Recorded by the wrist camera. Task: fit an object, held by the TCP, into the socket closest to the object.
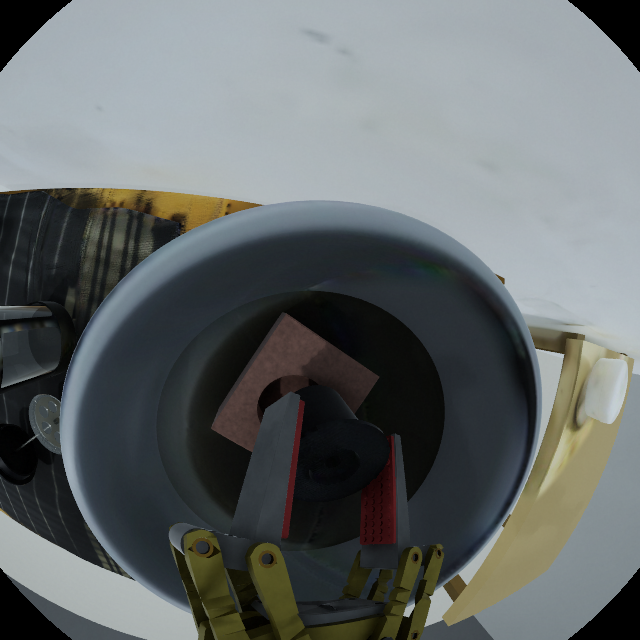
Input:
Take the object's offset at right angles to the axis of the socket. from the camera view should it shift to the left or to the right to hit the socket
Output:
to the left
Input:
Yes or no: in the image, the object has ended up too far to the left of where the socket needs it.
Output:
No
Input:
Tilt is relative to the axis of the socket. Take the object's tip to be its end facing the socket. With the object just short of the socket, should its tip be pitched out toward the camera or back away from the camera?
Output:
Back away from the camera
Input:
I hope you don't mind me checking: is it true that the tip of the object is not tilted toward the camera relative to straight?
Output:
No
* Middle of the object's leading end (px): (313, 411)
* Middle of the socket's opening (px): (293, 409)
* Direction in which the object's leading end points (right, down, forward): [-0.24, -0.30, 0.92]
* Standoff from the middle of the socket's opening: 7.0 mm
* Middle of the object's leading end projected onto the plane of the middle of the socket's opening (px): (310, 407)
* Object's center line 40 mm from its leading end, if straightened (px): (329, 443)
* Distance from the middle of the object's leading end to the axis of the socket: 10.6 mm
